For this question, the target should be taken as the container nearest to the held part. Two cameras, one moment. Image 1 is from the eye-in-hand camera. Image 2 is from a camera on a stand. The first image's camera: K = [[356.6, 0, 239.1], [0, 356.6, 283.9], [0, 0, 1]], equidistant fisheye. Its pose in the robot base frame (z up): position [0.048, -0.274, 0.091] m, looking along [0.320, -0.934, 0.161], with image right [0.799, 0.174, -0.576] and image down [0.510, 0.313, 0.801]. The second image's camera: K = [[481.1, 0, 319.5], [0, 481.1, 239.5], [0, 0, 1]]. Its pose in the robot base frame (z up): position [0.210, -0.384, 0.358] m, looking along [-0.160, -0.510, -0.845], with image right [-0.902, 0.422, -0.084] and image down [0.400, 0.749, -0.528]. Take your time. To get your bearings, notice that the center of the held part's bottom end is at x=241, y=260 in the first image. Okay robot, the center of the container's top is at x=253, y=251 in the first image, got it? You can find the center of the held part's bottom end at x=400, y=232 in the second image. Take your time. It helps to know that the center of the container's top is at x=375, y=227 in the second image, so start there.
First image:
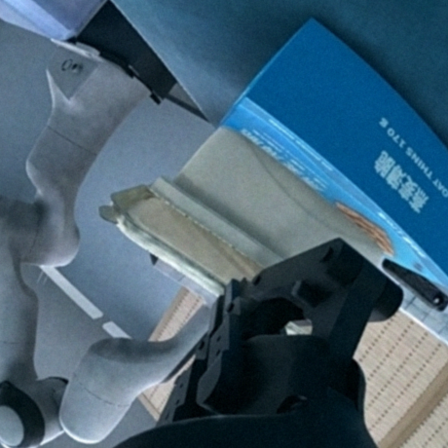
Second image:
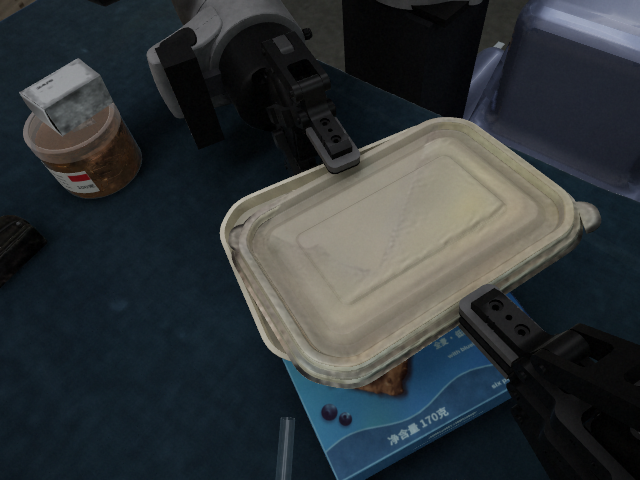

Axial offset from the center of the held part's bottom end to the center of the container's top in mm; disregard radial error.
9 mm

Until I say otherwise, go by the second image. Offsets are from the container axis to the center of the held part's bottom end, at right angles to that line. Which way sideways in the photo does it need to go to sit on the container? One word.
left

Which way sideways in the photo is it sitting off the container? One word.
right

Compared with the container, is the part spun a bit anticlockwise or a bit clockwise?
anticlockwise

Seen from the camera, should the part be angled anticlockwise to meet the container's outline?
No

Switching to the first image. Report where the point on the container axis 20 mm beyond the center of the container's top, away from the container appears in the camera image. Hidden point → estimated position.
x=237, y=273

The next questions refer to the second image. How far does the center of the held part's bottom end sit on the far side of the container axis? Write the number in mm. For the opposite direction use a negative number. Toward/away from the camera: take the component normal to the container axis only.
-8

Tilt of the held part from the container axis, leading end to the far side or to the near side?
near side

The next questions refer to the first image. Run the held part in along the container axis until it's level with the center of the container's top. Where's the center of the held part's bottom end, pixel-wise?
x=248, y=250

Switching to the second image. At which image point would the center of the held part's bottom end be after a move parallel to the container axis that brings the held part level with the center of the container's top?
x=399, y=240

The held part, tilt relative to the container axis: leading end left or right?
right

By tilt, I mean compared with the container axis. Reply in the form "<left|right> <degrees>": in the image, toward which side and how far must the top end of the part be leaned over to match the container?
right 3.7

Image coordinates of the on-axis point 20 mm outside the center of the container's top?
x=375, y=208

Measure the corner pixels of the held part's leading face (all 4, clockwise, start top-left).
x=216, y=236, x=451, y=110, x=609, y=227, x=322, y=415

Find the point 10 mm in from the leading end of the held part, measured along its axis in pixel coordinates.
x=400, y=221

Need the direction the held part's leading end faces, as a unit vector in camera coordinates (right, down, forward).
[0.14, 0.59, 0.79]

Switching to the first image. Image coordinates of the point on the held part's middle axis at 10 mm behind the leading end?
x=232, y=271

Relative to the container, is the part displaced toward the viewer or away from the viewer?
Toward the viewer

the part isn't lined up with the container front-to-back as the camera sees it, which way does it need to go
back, away from the camera
